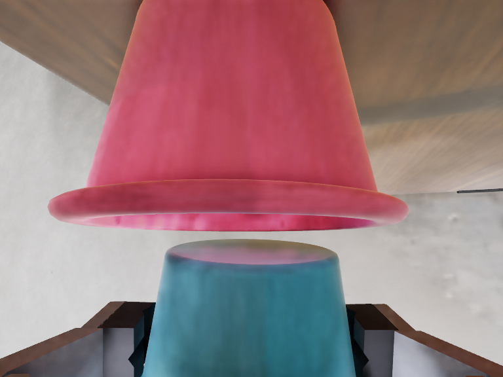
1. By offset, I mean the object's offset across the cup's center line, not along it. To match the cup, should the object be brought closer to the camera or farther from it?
Closer
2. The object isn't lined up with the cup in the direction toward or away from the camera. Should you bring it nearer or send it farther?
Nearer
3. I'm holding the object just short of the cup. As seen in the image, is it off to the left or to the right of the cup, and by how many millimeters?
To the right, 5 mm
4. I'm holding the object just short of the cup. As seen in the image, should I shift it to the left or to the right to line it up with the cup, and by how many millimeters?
To the left, 5 mm
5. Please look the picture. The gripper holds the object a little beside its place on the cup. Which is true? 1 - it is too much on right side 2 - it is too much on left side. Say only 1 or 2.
1
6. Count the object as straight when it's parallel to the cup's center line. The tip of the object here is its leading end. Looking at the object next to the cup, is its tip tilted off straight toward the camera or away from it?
Its tip is tilted off toward the camera.
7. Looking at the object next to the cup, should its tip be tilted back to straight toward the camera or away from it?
Its tip should be tilted back away from the camera.
